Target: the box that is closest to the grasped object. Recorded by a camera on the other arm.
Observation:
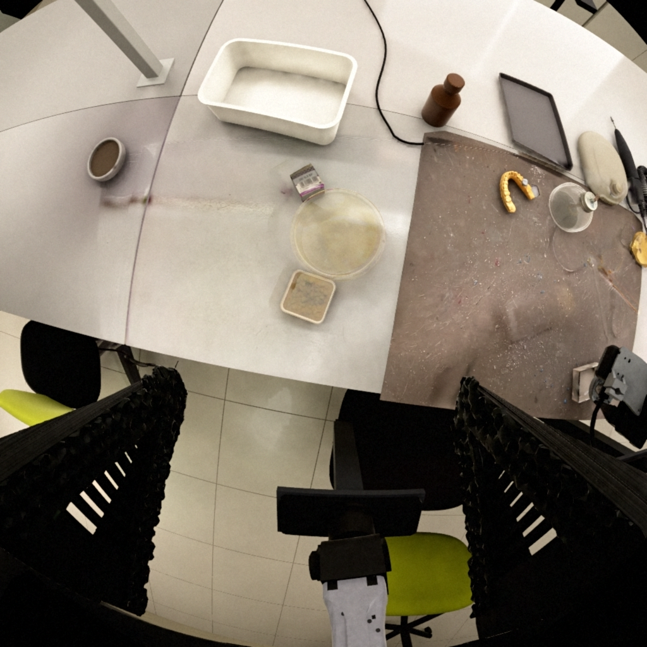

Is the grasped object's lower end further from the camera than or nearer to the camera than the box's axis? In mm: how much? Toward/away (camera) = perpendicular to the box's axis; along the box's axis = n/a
Can't tell exactly from this view: somewhere between 11.0 mm nearer and 0.0 mm. I'd look again from closer, or from another side.
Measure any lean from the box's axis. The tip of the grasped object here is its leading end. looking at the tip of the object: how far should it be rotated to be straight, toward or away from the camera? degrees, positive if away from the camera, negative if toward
-13°
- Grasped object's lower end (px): (600, 388)
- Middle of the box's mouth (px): (590, 383)
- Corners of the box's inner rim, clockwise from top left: (580, 371), (601, 364), (599, 394), (578, 402)
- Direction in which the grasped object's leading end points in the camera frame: [0.22, 0.04, 0.97]
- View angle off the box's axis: 48°
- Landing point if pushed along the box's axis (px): (588, 384)
